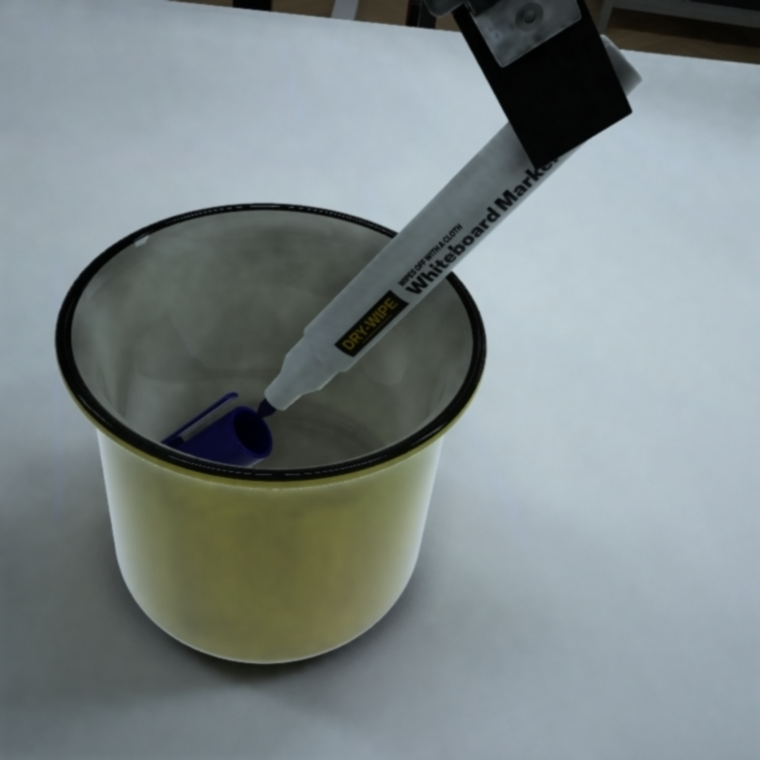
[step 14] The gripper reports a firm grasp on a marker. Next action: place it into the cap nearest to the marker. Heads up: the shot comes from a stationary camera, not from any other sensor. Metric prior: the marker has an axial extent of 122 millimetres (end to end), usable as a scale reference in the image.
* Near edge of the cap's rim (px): (239, 440)
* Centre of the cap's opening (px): (252, 431)

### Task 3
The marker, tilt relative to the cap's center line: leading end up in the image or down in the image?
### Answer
Down
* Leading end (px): (258, 416)
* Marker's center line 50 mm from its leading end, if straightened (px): (404, 323)
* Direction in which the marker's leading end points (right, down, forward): [-0.67, 0.61, 0.42]
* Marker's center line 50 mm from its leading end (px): (384, 292)
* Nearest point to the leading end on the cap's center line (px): (264, 424)

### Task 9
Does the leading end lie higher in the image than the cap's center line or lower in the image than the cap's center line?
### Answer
Higher
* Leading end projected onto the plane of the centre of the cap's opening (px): (246, 423)
